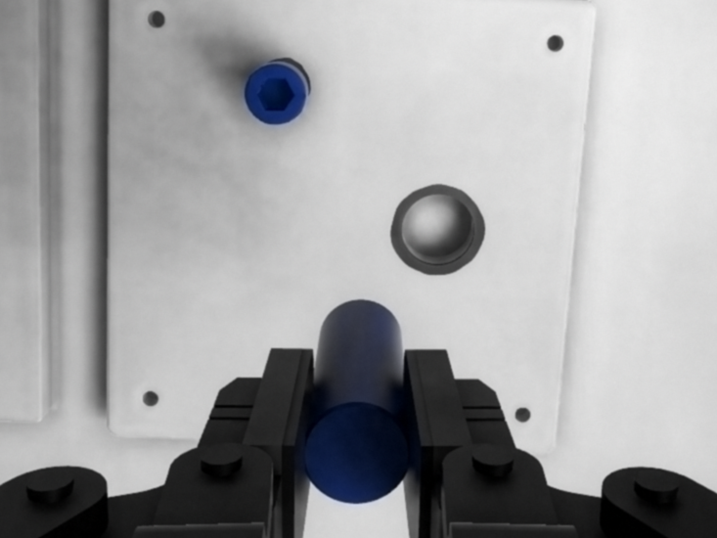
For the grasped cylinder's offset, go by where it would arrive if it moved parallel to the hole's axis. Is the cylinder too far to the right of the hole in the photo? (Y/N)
N

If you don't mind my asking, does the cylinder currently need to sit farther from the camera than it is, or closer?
closer

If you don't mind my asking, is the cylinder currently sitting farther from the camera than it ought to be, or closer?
farther
